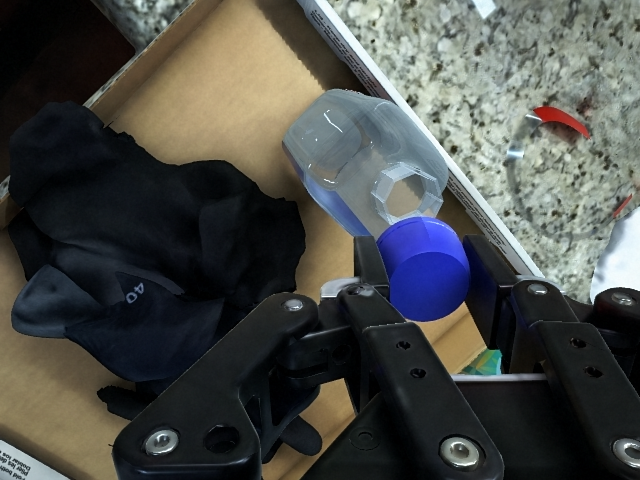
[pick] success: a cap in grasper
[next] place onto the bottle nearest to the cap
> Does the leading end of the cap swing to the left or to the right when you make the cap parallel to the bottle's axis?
Left
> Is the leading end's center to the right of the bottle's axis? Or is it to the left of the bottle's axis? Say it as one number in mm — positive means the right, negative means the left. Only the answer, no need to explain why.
-9.5
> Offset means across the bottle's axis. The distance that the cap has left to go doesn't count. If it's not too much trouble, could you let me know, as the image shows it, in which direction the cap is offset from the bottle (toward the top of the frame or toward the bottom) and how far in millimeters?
Toward the bottom of the frame, 11.9 mm
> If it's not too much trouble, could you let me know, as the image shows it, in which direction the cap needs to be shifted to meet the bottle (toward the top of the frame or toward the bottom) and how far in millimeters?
Toward the top of the frame, 11.9 mm
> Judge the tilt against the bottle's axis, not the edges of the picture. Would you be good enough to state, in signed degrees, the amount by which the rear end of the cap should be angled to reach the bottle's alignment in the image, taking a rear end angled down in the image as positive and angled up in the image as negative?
-5.4°
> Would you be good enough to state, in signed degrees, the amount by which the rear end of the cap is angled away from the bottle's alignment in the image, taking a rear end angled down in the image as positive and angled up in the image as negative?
+5.4°
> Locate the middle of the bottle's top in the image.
(413, 201)
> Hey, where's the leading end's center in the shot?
(415, 257)
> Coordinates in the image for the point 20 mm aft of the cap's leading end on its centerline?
(427, 285)
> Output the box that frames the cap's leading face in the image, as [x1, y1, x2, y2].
[370, 215, 461, 295]
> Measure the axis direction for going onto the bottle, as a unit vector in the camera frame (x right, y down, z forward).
[-0.17, -0.32, 0.93]
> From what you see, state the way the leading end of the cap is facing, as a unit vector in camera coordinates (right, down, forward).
[-0.01, -0.41, 0.91]
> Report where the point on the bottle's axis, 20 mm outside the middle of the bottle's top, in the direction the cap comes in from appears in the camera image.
(432, 214)
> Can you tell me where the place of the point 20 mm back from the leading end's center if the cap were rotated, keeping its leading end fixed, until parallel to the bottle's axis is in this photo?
(438, 279)
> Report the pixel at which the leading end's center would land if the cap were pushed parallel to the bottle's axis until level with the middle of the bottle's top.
(389, 230)
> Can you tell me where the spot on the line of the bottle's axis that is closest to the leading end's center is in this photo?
(444, 223)
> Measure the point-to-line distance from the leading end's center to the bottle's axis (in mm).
15.2 mm
